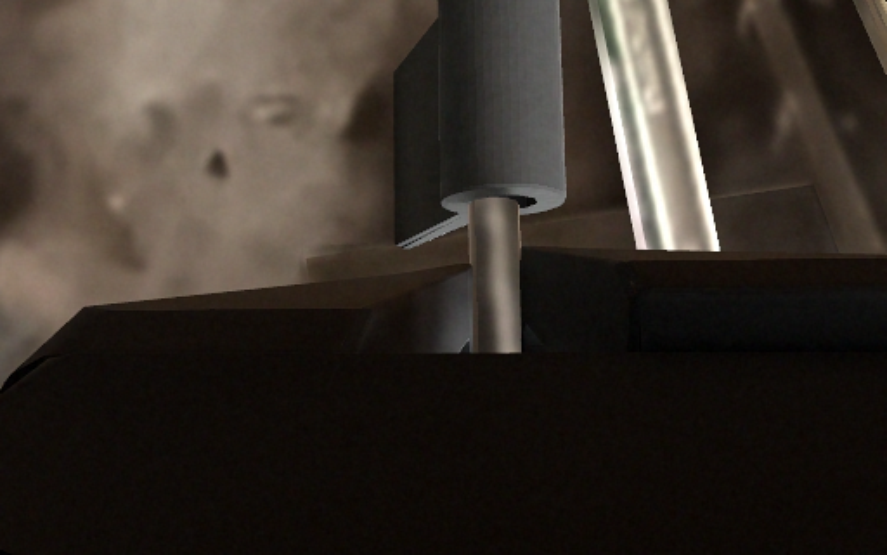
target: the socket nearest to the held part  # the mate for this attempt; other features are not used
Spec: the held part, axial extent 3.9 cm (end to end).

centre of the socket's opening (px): x=502, y=202
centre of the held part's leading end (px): x=493, y=204
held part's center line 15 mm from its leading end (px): x=496, y=299
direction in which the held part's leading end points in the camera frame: [-0.02, -0.98, 0.22]
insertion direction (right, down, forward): [-0.01, -0.99, 0.14]
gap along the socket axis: 2.3 mm
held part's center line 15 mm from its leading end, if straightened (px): x=495, y=300
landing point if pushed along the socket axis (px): x=493, y=190

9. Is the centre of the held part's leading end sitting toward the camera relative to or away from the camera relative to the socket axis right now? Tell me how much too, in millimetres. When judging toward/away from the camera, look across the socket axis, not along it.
8.6 mm toward

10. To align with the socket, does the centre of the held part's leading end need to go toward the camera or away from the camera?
away
